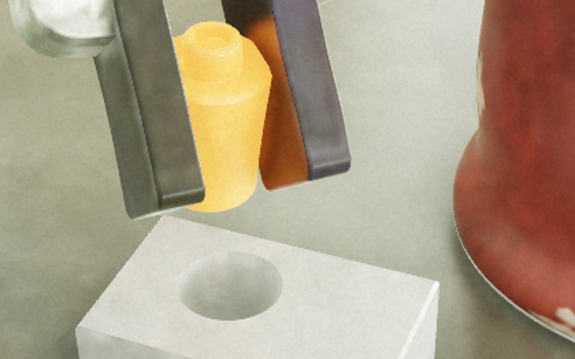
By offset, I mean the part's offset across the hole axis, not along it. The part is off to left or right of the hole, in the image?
Left
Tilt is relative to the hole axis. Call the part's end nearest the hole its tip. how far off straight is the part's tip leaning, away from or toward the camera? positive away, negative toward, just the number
+6.4°
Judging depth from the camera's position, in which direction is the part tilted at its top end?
Toward the camera's position
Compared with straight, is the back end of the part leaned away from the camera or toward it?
Toward the camera
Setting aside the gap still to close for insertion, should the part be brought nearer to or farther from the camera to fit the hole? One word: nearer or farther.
farther
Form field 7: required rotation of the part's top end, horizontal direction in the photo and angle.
Left, 3.7°
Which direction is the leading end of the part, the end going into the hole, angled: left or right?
left
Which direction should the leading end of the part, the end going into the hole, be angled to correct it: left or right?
right
